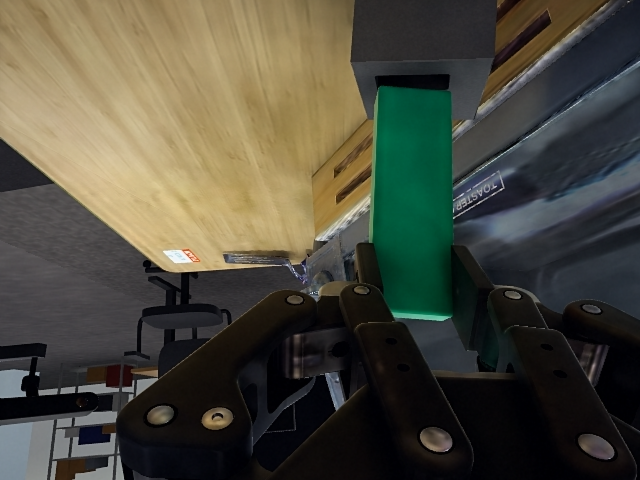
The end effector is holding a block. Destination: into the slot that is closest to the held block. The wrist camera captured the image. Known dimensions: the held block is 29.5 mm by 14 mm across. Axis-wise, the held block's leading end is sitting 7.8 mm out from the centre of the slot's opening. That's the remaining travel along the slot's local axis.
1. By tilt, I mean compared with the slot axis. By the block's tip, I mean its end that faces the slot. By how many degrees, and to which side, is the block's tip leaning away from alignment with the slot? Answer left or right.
2 degrees, left
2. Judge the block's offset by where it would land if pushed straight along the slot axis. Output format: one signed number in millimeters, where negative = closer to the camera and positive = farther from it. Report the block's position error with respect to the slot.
-3.8
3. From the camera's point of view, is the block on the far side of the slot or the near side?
The near side
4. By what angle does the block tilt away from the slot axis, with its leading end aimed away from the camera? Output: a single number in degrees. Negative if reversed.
11
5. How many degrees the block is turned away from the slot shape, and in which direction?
13° clockwise
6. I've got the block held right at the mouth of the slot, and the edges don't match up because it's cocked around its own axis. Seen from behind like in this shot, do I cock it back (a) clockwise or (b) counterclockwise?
b
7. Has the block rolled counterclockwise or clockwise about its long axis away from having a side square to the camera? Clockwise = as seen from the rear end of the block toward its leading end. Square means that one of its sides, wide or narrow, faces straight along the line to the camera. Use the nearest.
Clockwise
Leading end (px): (411, 97)
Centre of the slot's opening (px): (412, 82)
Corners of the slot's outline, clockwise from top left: (374, 75), (450, 74), (448, 89), (377, 90)
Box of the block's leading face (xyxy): [374, 84, 452, 109]
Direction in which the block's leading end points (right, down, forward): [0.07, -0.96, 0.29]
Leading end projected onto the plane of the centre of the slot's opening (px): (412, 78)
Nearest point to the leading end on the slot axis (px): (411, 100)
